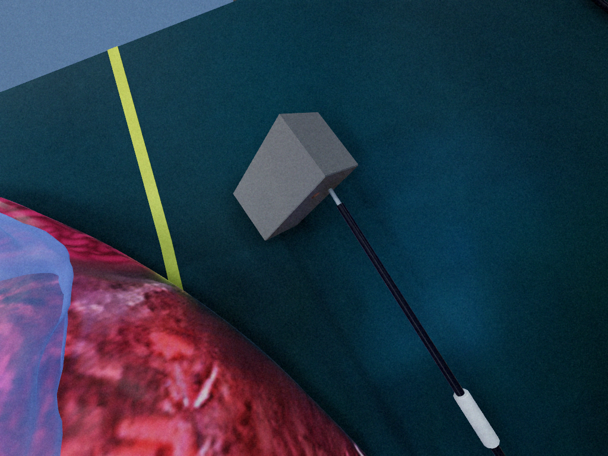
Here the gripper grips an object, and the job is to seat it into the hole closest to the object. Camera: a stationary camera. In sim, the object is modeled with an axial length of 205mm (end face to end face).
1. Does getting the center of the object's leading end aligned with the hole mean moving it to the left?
yes
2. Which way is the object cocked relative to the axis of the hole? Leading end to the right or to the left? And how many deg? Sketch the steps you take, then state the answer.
Leading end at [329, 189]
50 mm back along its center line: [381, 269]
If it were straight, that would be at [386, 266]
The difference has a component of 6.5 px to the left
At about 1.97 px/mm, that's 6.5 / 1.97 = 3.3 mm
Its back end leans asin(3.3 / 50) = 4° that way, so its leading end points to the right
Answer: 4° right
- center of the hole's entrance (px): [315, 195]
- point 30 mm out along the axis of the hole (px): [348, 240]
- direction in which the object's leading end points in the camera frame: [-0.52, -0.85, 0.13]
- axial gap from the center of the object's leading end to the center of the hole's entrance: 1.7 mm
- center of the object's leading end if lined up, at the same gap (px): [317, 198]
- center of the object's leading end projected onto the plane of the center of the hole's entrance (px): [327, 186]
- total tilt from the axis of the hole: 4°
